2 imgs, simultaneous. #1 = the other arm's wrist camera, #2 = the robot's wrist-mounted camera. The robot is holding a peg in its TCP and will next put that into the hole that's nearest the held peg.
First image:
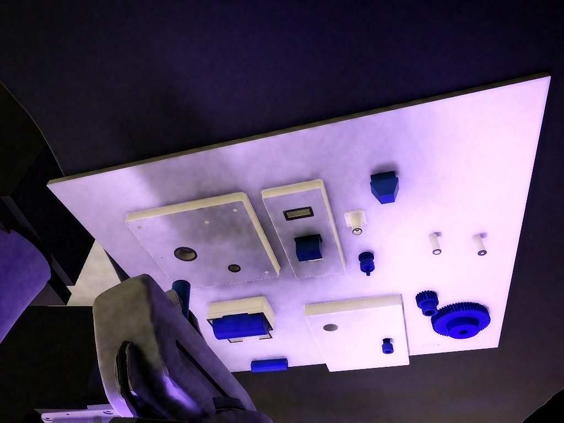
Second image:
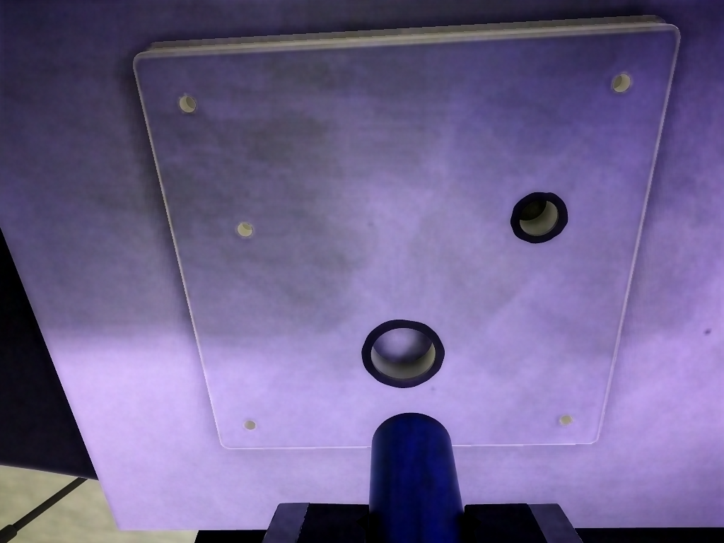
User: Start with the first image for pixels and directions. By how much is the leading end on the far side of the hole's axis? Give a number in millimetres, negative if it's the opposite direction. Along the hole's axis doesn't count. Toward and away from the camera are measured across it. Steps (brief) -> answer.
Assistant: The first image: leading end at (181, 285), hole at (185, 254)
The second image: leading end at (411, 444), hole at (403, 355)
Let g be the gap along the axis, d the offset away from the first image's camera, and s the offset to the right in the first image
s ≈ 2.7 mm
In the first image it looks 27.1 mm out along the axis: 0.8 g + 0.6 d = 27.1
In the second image it looks 0.5 mm across the axis (right is positive): 0.82 d + 0.57 s = 0.5
Solving: g = 34.8 mm, d = -1.3 mm
Answer: -1.3

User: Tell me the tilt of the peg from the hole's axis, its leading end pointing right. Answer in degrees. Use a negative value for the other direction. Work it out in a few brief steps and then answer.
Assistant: Leading end at (181, 285)
10 mm back along its center line: (180, 294)
If it were straight, that would be at (179, 294)
The difference has a component of 1.2 px right
At about 1.17 px/mm, that's 1.2 / 1.17 = 1.0 mm
Its tail end leans asin(1.0 / 10) = 6° that way, so its leading end points left
Answer: -6

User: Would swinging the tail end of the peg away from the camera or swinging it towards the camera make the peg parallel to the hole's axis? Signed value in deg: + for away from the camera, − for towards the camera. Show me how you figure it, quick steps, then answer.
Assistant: If it were straight, the peg would be seen about 57° from end-on
It's seen about 53° from end-on
Its tail end leans 57 - 53 = 4° towards the camera, so its leading end points away from the camera
Answer: +4

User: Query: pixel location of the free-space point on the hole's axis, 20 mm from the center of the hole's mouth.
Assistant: (181, 271)

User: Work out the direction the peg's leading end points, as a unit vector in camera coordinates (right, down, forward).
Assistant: [-0.09, -0.68, 0.73]

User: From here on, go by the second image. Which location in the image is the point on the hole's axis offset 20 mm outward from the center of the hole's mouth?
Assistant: (406, 406)

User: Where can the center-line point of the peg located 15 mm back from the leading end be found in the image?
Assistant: (414, 499)

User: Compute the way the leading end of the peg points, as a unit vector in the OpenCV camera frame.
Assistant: [0.05, -0.33, 0.94]

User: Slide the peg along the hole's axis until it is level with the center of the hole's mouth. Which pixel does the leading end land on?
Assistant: (404, 345)

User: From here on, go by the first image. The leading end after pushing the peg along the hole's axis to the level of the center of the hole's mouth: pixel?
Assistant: (188, 254)

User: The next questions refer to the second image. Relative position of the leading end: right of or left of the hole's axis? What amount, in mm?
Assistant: 0.5 mm right
